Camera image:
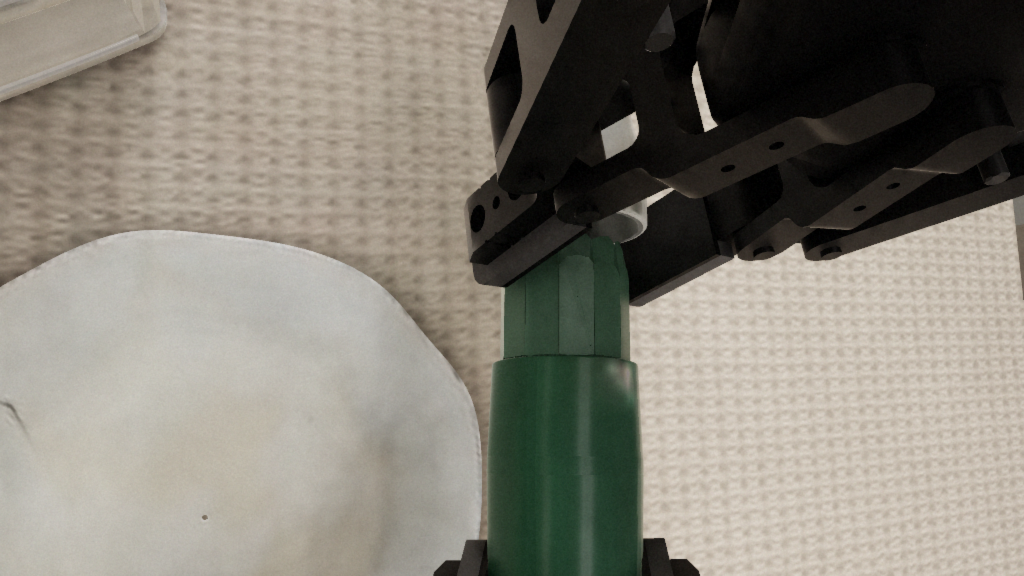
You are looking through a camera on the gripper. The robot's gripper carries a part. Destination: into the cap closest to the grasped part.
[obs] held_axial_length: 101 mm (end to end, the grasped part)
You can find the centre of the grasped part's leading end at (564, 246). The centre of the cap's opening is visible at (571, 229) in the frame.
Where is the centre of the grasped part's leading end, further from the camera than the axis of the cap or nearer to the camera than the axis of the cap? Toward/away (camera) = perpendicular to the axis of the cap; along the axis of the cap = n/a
Further
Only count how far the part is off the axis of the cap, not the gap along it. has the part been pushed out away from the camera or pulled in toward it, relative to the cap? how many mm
pushed out away from the camera, 4.0 mm
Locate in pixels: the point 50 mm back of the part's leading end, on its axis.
(564, 439)
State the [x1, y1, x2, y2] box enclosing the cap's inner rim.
[505, 208, 638, 247]
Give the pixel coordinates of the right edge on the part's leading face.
(622, 246)
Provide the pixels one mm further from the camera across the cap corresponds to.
1.1
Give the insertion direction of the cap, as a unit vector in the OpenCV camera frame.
[0.01, -0.98, 0.22]
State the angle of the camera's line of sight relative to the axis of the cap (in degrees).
73°
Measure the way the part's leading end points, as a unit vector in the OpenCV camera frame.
[0.01, -0.98, 0.22]
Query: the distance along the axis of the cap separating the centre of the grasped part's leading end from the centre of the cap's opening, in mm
3.5 mm
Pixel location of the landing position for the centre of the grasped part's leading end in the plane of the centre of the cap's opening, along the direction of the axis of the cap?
(564, 233)
